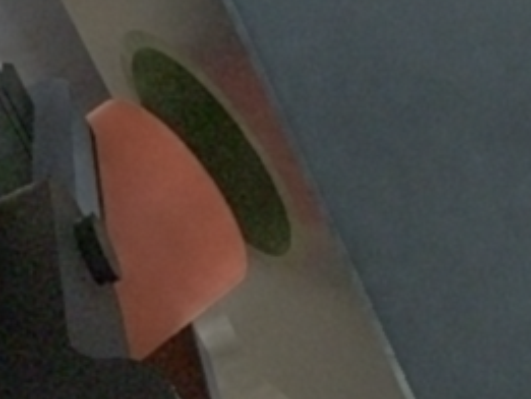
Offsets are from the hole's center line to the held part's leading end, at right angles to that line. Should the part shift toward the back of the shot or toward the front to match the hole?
Toward the front

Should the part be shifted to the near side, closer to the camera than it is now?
Yes

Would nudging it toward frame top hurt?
No

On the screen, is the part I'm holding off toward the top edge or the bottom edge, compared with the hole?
bottom

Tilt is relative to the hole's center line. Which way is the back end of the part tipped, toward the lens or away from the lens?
Toward the lens

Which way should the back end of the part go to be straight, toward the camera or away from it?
Away from the camera, by 4.2°.

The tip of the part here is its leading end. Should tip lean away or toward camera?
toward
